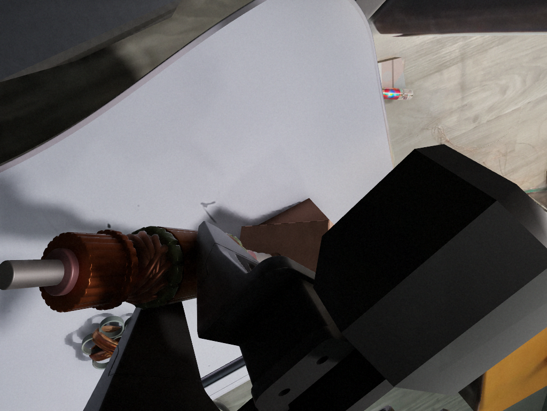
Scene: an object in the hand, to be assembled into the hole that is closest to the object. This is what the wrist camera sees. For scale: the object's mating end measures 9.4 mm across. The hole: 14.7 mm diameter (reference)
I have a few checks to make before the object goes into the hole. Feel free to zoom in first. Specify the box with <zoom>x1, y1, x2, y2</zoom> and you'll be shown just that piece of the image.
<zoom>230, 220, 330, 320</zoom>
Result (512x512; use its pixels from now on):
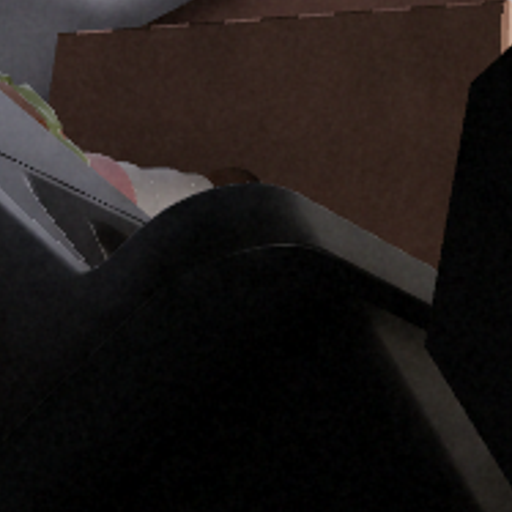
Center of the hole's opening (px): (226, 214)
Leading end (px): (194, 200)
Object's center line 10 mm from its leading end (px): (165, 202)
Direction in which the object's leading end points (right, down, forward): [0.38, 0.13, 0.91]
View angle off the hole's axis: 31°
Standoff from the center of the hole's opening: 14.3 mm
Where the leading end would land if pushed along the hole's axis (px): (238, 223)
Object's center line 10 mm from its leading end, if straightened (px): (161, 183)

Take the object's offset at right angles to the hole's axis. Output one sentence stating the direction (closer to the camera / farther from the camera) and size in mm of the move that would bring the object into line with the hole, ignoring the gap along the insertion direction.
Move it 2.8 mm farther from the camera.

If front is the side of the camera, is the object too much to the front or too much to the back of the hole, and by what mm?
Too much to the front, 2.8 mm.

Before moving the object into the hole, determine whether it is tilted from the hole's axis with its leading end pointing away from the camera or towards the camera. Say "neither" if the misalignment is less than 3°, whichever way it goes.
Away

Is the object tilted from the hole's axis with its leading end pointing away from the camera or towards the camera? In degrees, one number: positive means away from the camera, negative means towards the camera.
11
